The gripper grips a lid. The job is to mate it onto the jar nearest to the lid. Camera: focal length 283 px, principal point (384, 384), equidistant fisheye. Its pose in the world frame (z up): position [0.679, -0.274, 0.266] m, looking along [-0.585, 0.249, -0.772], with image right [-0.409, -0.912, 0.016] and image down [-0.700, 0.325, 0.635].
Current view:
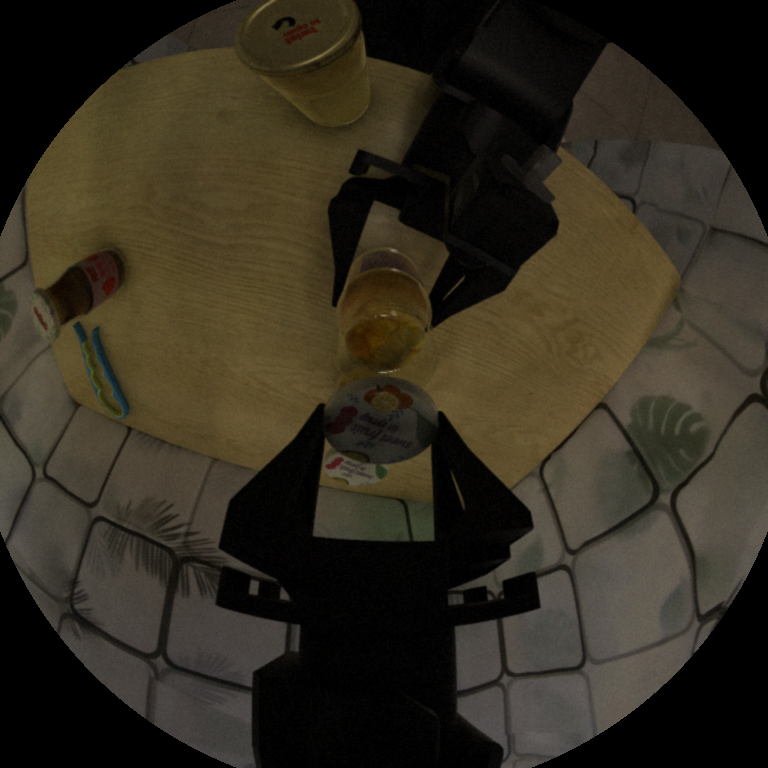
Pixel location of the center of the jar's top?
(385, 362)

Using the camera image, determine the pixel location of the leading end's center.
(380, 420)

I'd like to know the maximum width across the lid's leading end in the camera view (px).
115 px

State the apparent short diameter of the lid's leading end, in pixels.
78 px

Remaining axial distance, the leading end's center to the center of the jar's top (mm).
13.9 mm

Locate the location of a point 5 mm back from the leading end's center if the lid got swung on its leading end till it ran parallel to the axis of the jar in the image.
(380, 427)

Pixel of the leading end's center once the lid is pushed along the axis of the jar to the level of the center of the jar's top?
(380, 402)

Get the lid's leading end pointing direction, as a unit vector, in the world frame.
[0.01, -0.01, -1.00]

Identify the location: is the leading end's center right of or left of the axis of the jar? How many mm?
Left, 3.1 mm

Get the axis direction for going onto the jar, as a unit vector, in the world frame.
[0.00, 0.00, -1.00]

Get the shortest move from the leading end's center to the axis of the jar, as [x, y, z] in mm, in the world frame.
[23.4, -13.6, 0.0]

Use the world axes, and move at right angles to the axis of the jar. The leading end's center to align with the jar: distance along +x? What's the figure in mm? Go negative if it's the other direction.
23.4

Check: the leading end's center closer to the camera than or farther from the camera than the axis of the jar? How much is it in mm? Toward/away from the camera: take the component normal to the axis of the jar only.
Farther, 26.9 mm

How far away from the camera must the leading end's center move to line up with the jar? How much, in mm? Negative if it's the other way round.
-26.9

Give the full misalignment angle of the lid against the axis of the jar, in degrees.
1°
